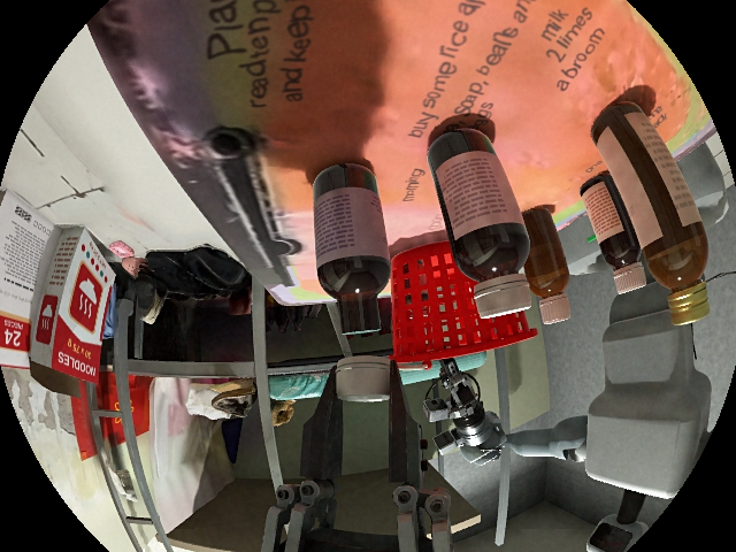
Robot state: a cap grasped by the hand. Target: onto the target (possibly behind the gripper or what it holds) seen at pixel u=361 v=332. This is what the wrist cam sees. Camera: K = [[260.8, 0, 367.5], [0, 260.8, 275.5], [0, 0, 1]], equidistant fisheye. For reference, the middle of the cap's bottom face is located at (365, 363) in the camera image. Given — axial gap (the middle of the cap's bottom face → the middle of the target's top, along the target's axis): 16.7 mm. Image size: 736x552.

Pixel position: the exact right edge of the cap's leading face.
(392, 362)

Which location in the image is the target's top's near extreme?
(361, 330)

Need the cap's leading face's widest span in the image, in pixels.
55 px

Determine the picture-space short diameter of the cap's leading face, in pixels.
15 px

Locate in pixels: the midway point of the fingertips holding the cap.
(365, 363)

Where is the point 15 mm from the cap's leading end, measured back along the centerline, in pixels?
(365, 391)

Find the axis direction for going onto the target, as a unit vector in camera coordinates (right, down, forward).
[-0.12, -0.96, 0.26]

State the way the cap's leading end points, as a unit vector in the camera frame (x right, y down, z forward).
[-0.01, -0.82, 0.57]

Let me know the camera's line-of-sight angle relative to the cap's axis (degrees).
74°

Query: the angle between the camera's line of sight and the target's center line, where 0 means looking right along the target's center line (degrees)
87°

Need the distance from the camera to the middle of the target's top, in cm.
14.2 cm

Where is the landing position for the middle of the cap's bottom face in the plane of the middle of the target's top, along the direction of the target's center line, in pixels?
(361, 331)

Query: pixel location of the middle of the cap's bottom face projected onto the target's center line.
(365, 362)

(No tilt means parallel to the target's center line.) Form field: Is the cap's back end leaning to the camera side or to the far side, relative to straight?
The back end leans 19° to the camera side.

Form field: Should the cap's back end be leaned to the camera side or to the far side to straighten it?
The back end should be leaned 19° to the far side.

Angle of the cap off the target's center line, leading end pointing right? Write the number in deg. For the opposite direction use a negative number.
6
